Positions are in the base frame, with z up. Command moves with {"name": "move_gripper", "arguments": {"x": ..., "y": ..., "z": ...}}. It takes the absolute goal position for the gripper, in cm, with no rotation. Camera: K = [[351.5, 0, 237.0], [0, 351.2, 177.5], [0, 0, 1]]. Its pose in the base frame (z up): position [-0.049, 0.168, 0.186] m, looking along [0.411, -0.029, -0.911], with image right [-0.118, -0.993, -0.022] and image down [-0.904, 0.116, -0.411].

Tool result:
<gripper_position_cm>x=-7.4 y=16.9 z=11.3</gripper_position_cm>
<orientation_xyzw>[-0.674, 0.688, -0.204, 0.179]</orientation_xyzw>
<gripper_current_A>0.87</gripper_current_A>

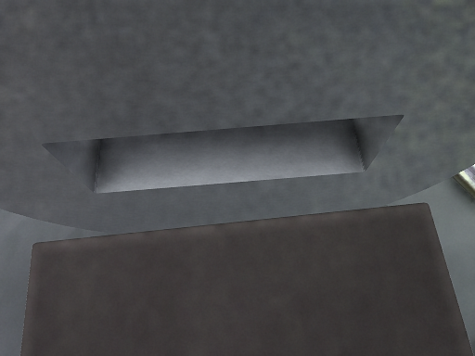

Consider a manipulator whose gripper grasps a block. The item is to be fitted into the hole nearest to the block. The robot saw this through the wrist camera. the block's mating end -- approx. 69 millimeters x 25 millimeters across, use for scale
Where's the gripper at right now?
x=-7.4 y=16.9 z=11.3
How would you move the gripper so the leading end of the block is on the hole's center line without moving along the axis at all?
{"name": "move_gripper", "arguments": {"x": -7.4, "y": 16.9, "z": 11.4}}
